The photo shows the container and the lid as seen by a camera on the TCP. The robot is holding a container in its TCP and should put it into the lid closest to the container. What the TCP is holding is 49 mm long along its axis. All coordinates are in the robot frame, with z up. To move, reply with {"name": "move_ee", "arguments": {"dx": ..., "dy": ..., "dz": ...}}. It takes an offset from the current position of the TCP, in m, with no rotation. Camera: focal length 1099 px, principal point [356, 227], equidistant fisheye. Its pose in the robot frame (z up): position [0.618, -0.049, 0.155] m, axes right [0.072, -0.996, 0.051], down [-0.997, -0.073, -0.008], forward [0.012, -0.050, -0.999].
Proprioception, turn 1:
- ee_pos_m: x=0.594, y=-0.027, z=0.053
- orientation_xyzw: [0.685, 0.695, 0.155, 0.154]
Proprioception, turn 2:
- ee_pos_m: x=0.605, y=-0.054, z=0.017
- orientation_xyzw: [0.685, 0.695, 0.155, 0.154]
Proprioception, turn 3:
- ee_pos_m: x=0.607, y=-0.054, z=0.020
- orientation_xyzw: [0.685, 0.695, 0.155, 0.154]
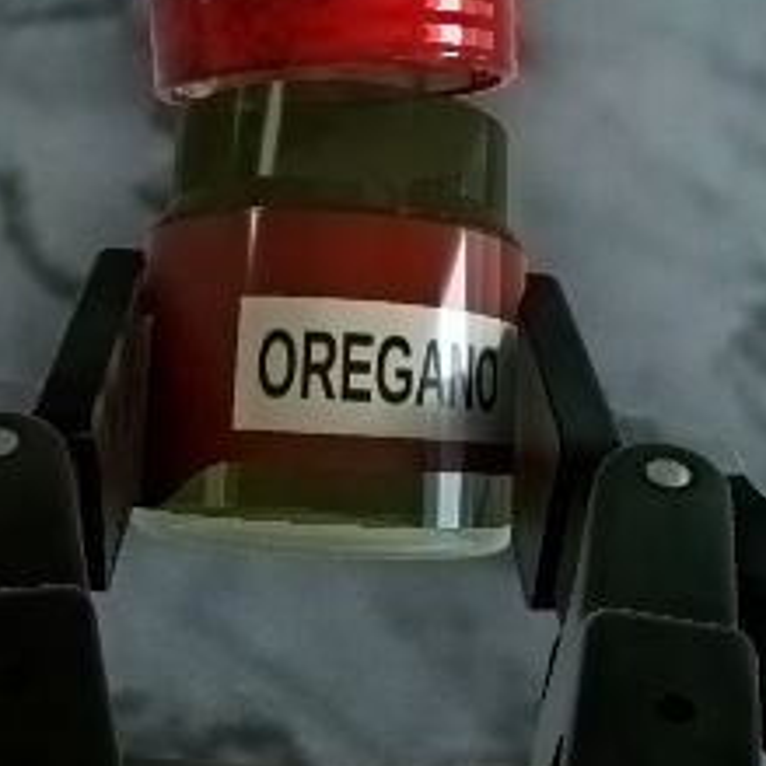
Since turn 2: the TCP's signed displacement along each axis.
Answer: x=0.002, y=0.000, z=0.003

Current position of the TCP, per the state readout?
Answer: x=0.607, y=-0.054, z=0.020

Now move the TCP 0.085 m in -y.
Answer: {"name": "move_ee", "arguments": {"dx": 0.000, "dy": -0.085, "dz": 0.000}}
